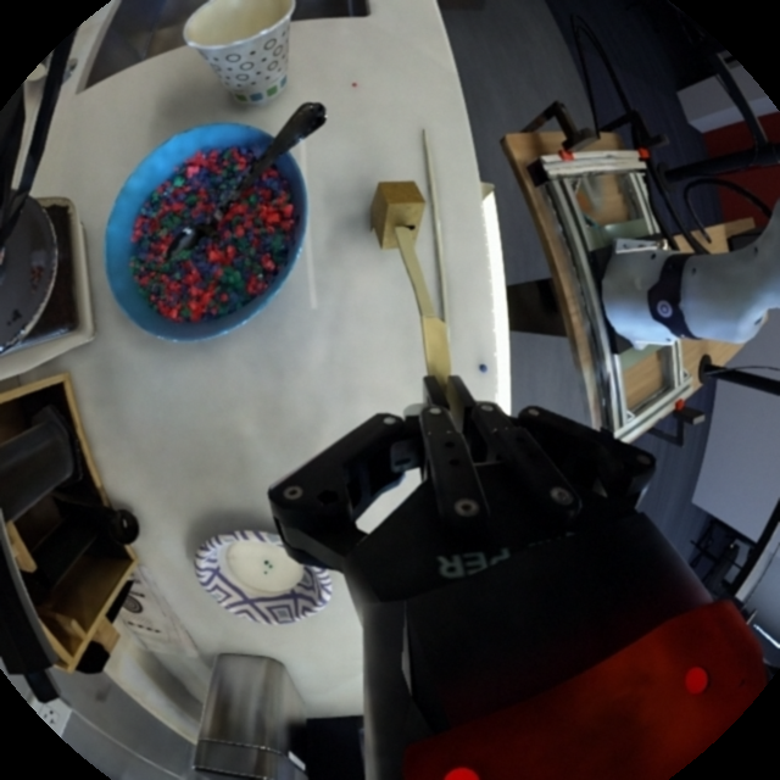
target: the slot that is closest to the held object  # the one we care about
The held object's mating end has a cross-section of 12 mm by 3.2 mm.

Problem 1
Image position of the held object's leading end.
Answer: (400, 227)
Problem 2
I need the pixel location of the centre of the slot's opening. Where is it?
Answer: (405, 228)
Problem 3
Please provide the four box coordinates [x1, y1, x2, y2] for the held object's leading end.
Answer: [394, 225, 407, 229]
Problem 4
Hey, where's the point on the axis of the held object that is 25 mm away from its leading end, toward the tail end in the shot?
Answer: (406, 249)
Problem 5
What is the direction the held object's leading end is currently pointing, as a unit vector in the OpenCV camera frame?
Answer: [-0.13, -0.92, 0.37]
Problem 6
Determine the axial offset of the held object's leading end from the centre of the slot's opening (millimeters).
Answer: 2.1
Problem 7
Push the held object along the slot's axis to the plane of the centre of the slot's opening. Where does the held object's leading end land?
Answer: (400, 225)
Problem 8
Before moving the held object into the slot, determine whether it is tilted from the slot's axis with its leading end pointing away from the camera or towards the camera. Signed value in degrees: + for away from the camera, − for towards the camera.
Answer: 5
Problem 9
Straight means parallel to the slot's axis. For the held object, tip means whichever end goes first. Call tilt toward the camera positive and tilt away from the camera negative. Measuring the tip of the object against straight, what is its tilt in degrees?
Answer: -5°
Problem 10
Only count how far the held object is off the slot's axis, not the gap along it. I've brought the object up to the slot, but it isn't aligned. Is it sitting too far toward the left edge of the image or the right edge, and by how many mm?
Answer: The left edge, 3.2 mm
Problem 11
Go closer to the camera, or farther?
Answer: Farther.
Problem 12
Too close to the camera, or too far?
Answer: Too close.
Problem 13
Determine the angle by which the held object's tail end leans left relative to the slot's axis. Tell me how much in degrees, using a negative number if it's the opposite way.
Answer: 5
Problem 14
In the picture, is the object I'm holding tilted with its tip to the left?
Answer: No
